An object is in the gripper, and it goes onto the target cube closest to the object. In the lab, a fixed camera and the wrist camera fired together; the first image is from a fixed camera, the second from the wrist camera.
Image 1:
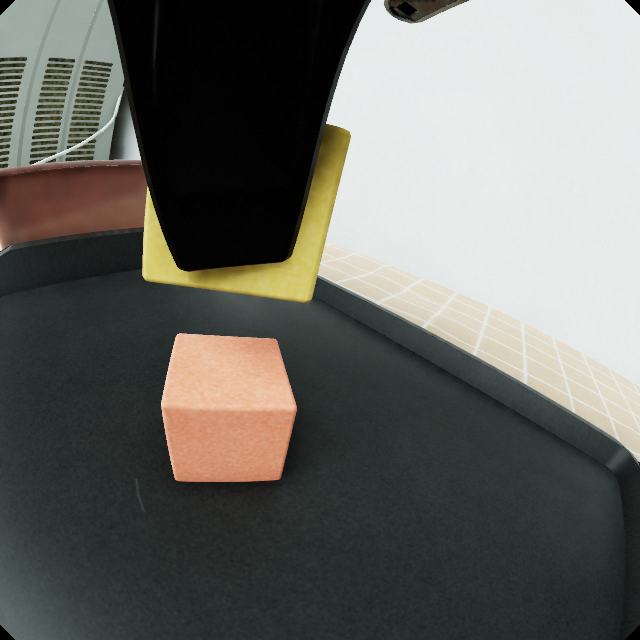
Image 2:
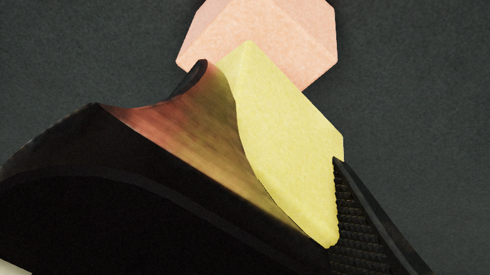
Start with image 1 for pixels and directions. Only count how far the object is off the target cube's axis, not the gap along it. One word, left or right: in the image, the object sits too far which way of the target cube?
left

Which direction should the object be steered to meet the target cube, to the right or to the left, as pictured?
It should be steered to the right.

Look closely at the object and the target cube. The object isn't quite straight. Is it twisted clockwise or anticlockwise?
clockwise

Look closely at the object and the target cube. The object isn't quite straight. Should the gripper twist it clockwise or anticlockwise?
anticlockwise
